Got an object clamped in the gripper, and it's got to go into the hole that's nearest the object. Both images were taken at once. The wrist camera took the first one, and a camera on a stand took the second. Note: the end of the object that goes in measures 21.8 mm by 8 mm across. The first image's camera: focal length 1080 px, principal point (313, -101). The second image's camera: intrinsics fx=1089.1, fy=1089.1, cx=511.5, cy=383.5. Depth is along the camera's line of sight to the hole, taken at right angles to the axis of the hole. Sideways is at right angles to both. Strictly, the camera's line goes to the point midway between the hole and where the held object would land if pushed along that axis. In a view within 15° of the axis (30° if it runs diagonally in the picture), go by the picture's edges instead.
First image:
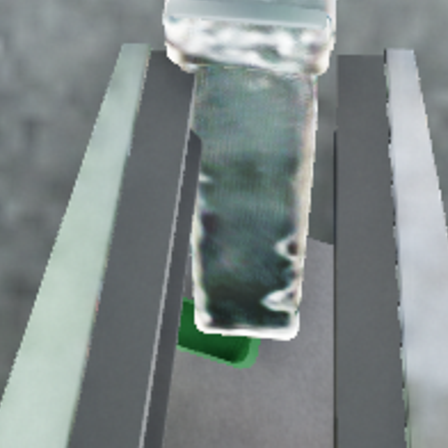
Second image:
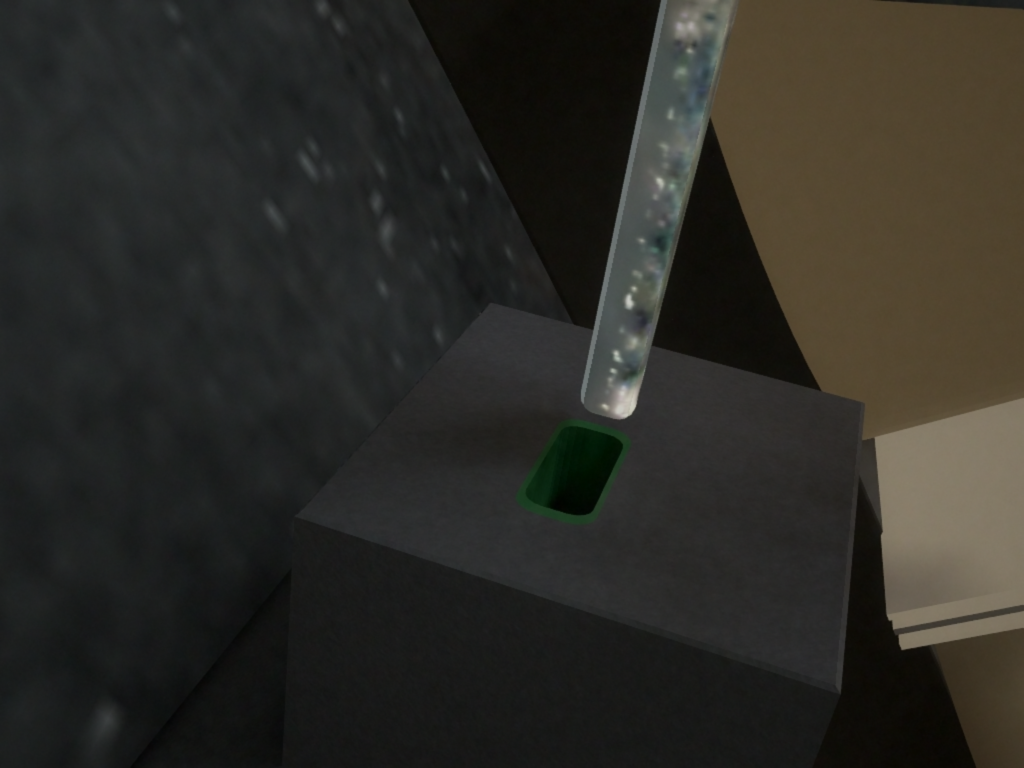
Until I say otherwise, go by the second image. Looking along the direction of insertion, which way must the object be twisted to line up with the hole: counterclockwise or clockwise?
clockwise

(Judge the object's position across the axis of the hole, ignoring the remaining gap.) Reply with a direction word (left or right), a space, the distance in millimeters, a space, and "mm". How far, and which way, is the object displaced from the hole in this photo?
right 3 mm

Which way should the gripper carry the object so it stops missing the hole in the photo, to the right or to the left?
It should carry it to the left.

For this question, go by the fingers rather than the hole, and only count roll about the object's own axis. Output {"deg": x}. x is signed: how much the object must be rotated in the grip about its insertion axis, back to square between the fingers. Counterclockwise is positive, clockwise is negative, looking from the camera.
{"deg": 3}

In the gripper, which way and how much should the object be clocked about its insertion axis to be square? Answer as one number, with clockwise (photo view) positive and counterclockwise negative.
-3°

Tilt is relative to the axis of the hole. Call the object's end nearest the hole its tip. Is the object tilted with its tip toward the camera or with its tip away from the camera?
It's tilted 14° with its tip away from the camera.

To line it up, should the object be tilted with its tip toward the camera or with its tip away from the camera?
Tilt it 14° with its tip toward the camera.

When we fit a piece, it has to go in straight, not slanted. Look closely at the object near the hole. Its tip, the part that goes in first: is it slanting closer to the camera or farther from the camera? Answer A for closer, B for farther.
B

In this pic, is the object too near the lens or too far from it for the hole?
Too far
